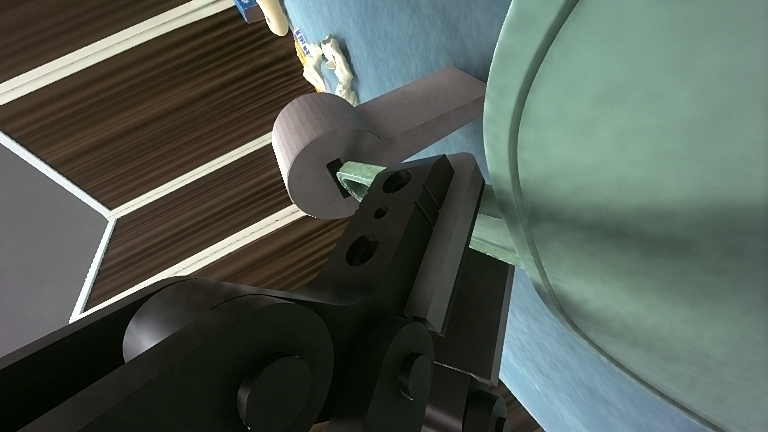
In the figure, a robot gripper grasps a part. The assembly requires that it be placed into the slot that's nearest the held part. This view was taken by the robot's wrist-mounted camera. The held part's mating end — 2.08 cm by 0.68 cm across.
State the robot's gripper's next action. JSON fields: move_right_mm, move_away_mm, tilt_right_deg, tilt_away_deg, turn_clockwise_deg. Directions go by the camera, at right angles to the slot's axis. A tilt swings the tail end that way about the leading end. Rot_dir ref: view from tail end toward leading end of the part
{"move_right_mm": -1.3, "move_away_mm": 0.9, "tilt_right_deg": -20, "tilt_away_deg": 18, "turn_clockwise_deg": 9}

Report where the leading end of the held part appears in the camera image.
[347, 180]

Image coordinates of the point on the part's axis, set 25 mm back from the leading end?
[381, 191]

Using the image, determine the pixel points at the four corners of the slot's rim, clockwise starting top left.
[324, 164], [342, 155], [359, 191], [344, 199]

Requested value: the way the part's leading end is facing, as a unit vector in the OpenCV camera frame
[-0.59, -0.24, 0.77]

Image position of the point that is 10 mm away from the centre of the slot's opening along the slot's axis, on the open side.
[351, 192]

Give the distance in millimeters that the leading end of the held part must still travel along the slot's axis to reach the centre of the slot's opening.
3.7 mm

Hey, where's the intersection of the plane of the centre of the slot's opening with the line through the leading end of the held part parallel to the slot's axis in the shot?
[345, 176]
